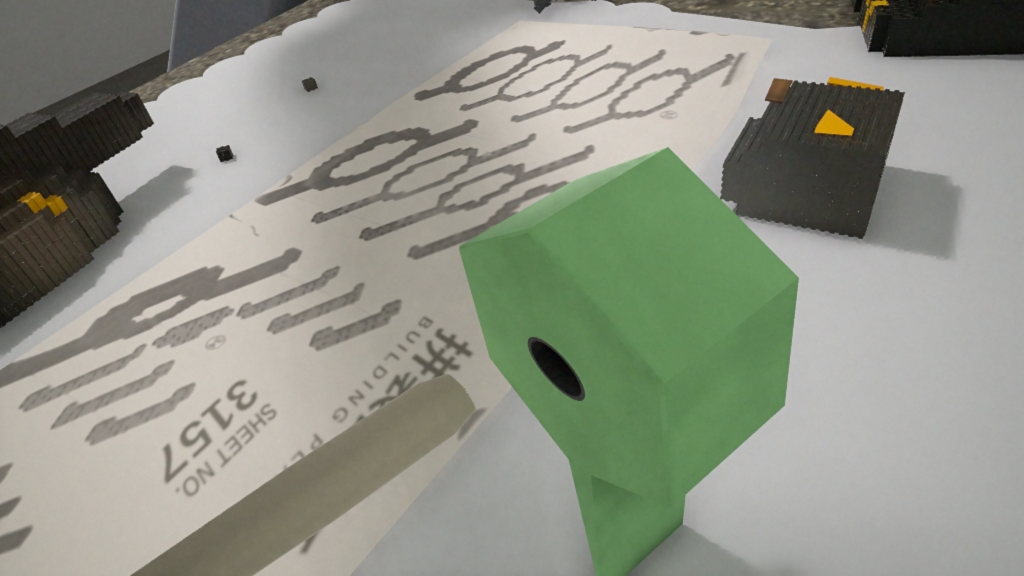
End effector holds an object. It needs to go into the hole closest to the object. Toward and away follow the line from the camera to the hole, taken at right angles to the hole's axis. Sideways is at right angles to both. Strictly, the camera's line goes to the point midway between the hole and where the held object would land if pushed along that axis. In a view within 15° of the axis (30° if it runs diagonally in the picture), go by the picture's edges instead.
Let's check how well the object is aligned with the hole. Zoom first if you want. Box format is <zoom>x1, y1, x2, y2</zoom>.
<zoom>170, 76, 670, 576</zoom>
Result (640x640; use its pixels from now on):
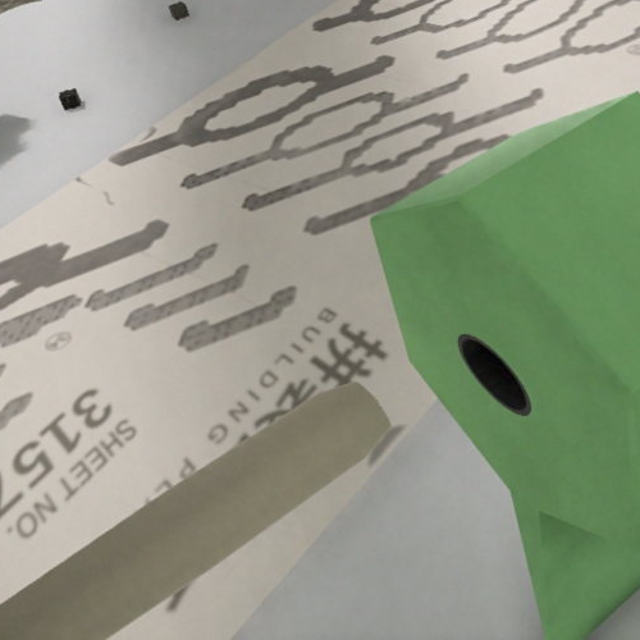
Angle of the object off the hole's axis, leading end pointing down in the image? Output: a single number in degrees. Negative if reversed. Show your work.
Leading end at (378, 400)
30 mm back along its center line: (172, 540)
If it were straight, that would be at (172, 539)
The difference has a component of 0.9 px down in the image
At about 8.51 px/mm, that's 0.9 / 8.51 = 0.1 mm
Its rear end leans asin(0.1 / 30) = 0° that way
Answer: 0
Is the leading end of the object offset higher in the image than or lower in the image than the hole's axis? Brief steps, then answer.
Leading end at (378, 400), hole at (493, 374)
Gap along the axis ≈ 15.6 mm
Pushed straight in, it lands at (469, 338)
Its miss has a component of 43.2 px up in the image
Scale that way ≈ 7.27 px/mm
Offset = 43.2 / 7.27 = 5.9 mm
Answer: higher
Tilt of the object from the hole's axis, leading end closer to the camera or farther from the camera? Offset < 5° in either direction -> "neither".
neither
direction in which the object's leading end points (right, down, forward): [0.78, -0.50, 0.38]
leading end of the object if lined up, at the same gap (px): (403, 438)
